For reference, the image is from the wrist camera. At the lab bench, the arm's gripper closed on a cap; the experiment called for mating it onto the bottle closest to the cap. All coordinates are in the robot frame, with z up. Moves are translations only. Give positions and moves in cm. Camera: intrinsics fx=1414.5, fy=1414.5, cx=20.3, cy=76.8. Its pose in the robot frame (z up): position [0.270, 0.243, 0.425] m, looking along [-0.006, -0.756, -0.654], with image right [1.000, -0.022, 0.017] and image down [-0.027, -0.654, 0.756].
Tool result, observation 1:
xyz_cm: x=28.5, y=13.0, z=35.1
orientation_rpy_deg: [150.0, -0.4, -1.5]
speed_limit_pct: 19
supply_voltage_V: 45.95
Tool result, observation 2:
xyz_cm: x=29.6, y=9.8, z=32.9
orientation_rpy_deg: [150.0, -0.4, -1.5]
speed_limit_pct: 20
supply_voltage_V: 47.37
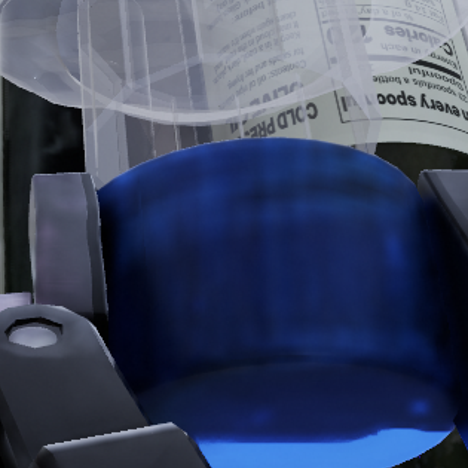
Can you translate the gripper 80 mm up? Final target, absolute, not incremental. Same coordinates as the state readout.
x=29.6, y=9.8, z=40.9
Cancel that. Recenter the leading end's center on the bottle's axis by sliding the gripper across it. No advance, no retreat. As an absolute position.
x=29.5, y=10.3, z=32.9
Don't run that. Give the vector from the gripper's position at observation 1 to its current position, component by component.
x=1.1, y=-3.2, z=-2.2
